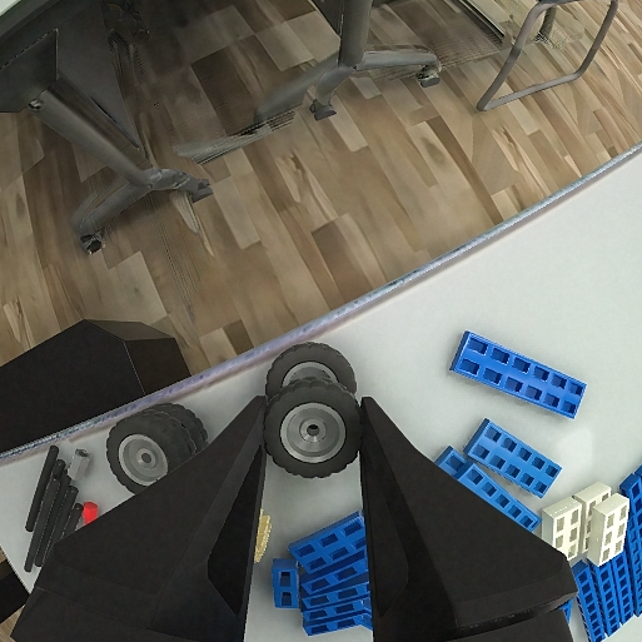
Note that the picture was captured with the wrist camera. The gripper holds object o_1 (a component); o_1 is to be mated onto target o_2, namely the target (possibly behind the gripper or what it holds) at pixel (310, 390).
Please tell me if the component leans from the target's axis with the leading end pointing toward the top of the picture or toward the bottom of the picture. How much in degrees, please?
up, 1°
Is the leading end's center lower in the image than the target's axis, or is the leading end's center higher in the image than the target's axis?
lower
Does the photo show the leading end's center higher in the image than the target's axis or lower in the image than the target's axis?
lower
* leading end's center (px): (313, 420)
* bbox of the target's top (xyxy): [265, 345, 355, 432]
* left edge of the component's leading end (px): (267, 419)
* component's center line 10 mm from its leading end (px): (313, 429)
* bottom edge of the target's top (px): (310, 432)
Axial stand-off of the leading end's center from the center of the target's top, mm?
Can't tell exactly when looking along the axis: roughly 0 to 9 mm. A look from the side would help.
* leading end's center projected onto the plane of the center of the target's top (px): (314, 418)
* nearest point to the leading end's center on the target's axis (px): (310, 391)
